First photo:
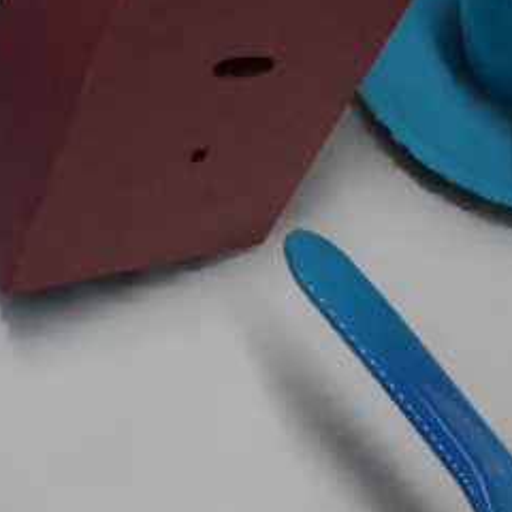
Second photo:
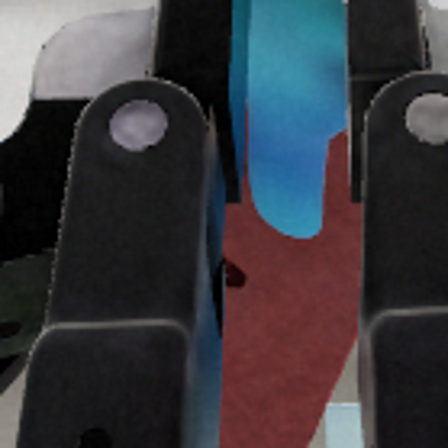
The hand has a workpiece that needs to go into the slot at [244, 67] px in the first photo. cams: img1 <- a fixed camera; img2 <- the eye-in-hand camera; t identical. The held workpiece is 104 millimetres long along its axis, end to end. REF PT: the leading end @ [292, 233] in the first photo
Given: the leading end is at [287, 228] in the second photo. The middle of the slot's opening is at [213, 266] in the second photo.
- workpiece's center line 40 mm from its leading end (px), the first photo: [462, 439]
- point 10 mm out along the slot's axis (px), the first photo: [276, 109]
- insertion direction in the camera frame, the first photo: [-0.55, -0.75, 0.37]
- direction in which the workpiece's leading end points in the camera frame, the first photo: [-0.63, -0.76, 0.14]
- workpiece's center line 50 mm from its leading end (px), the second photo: [288, 104]
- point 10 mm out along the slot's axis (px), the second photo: [219, 260]
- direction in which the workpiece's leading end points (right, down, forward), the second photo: [-0.01, 0.54, 0.84]
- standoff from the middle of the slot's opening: 2.97 cm
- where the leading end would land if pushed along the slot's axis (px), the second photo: [263, 250]
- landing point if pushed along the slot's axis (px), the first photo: [195, 99]
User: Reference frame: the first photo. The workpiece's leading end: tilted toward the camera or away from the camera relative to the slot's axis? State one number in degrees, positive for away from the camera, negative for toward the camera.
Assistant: -13
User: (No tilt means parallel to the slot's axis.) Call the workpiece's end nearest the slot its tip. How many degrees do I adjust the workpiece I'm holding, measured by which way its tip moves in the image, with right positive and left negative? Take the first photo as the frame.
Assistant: 3°
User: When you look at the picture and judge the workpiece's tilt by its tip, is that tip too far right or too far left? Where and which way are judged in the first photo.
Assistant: The tip is too far left.
